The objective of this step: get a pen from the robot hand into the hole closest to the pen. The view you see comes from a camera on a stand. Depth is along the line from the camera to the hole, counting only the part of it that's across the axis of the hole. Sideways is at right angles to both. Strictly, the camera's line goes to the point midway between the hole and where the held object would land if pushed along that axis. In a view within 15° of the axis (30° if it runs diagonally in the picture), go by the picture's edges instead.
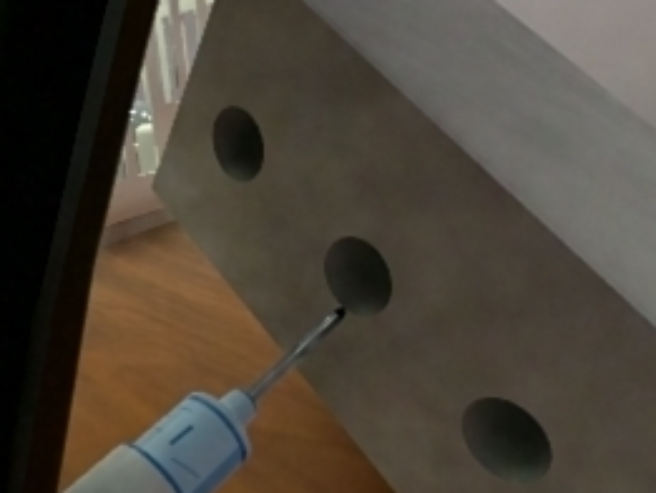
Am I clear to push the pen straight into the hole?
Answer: Not yet. Tilt the pen's rear end 11° toward the top of the picture and 6° nearer to the camera, pivoting on its leading end. Shift the pen 0.30 cm toward the top of the picture and 0.25 cm nearer to the camera. Then slide it straight in.
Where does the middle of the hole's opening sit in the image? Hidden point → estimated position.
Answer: [356, 277]
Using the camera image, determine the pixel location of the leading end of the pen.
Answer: [343, 309]
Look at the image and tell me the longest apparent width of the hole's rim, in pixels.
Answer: 84 px
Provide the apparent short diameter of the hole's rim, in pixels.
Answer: 62 px
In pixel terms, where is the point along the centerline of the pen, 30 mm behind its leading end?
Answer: [176, 466]
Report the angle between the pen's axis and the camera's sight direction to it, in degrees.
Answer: 52°
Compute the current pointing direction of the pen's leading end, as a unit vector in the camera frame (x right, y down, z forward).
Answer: [0.64, -0.49, 0.60]
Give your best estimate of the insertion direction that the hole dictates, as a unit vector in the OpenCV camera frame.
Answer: [0.69, -0.29, 0.66]
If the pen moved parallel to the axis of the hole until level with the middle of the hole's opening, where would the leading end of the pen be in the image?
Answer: [355, 303]
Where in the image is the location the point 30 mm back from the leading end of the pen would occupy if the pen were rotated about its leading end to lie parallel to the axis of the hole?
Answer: [156, 413]
